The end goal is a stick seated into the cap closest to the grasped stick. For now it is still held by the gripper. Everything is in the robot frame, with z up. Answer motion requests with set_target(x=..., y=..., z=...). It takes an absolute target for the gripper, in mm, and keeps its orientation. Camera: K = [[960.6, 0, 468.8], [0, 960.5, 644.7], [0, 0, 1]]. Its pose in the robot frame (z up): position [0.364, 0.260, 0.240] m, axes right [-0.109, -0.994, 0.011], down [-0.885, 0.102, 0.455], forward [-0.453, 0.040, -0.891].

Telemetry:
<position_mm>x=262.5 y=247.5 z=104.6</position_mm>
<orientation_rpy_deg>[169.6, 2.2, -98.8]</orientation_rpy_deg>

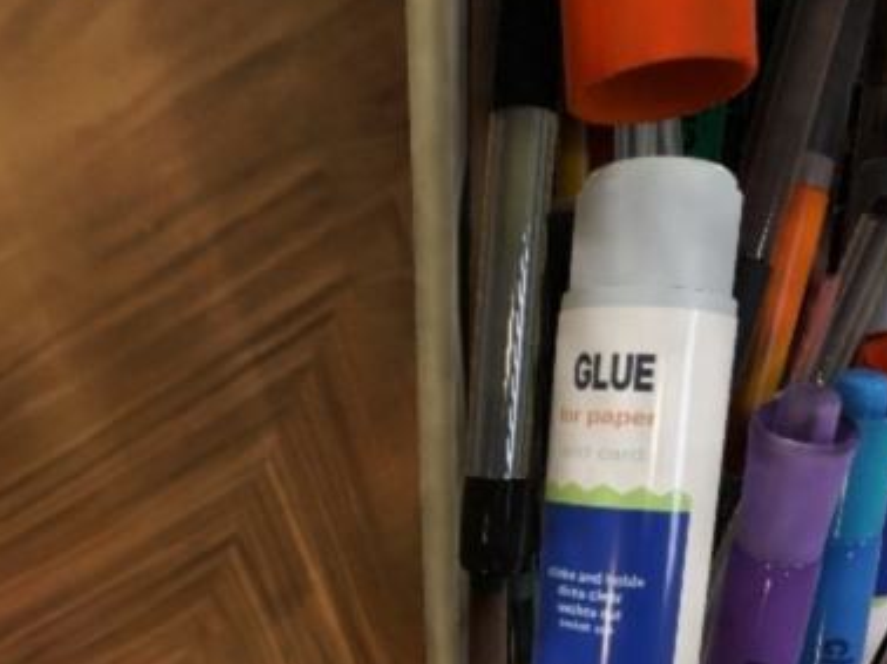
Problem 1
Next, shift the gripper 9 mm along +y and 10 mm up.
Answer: set_target(x=262.5, y=256.5, z=114.6)
